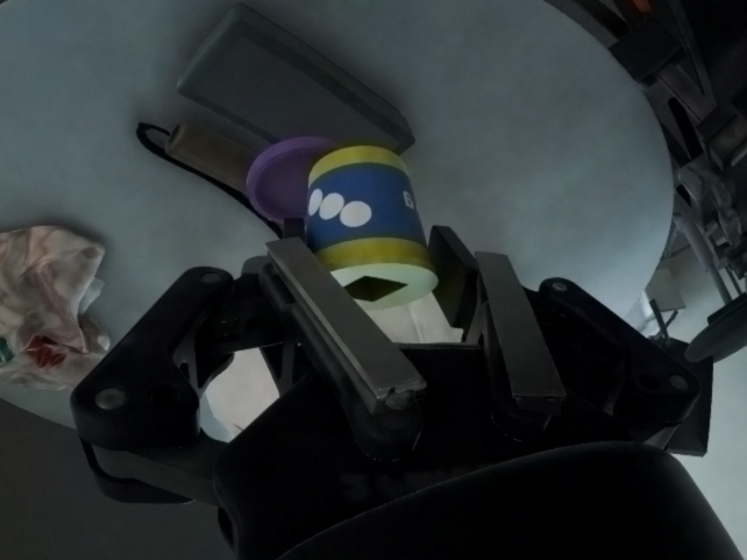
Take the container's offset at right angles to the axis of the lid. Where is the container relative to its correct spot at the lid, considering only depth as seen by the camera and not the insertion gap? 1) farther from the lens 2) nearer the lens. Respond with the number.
2

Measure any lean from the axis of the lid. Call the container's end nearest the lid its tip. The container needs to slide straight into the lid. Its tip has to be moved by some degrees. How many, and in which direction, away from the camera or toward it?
12 degrees, away from the camera.

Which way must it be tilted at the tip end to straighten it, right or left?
left

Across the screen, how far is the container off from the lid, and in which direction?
23 mm to the right
